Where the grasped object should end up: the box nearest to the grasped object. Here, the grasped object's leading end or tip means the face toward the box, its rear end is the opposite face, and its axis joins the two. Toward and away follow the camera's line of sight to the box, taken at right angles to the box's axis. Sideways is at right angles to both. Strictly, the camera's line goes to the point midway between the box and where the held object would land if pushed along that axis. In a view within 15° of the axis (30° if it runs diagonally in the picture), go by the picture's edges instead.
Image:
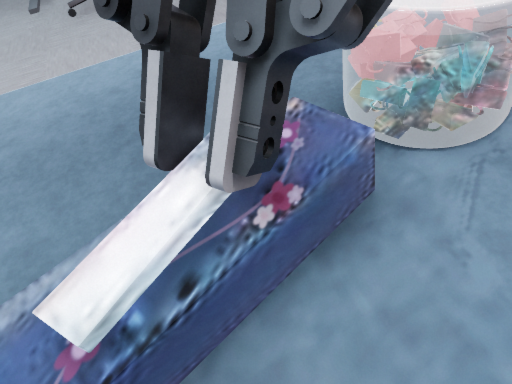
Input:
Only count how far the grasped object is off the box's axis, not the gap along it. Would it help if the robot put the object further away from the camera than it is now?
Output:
Yes

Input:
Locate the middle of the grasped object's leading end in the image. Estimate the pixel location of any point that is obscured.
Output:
(165, 231)

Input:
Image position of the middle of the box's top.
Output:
(198, 223)

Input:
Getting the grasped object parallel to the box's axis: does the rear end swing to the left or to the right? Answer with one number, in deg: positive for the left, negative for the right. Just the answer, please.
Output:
-1.0

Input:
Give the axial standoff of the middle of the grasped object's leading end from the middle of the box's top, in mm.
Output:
16 mm

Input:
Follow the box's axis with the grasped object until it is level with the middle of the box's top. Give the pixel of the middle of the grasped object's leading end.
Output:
(181, 260)

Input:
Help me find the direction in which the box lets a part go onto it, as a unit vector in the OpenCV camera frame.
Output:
[0.16, 0.69, 0.70]

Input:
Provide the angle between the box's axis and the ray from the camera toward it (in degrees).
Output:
43.7°
